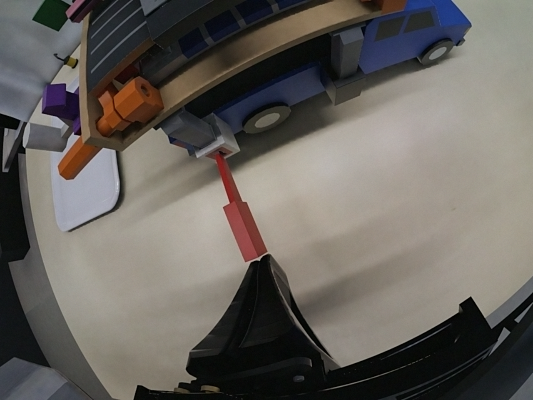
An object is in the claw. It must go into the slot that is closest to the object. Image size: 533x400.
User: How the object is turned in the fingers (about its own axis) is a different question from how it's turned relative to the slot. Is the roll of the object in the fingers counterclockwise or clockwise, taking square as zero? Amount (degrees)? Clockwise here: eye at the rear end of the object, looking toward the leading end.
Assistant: Unclear from this view: probably between 14.0 degrees clockwise and 26.0 degrees counterclockwise. I'd look again from closer, or from another side.
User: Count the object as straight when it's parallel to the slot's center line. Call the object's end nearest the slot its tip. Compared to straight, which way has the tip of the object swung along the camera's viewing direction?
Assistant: Away from the camera
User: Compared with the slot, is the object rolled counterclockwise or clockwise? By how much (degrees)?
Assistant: Unclear from this view: probably between 5.0 degrees clockwise and 34.0 degrees counterclockwise. I'd look again from closer, or from another side.
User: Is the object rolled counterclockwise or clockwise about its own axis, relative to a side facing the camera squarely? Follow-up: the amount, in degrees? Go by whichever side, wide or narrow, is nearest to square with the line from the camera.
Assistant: Can't tell exactly from this view: probably between 11.0 degrees counterclockwise and 50.0 degrees counterclockwise. I'd look again from closer, or from another side.
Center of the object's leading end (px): x=218, y=154
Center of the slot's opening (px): x=219, y=153
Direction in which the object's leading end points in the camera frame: [-0.39, -0.91, 0.16]
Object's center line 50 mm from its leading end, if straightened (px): x=245, y=223
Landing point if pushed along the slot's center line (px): x=217, y=151
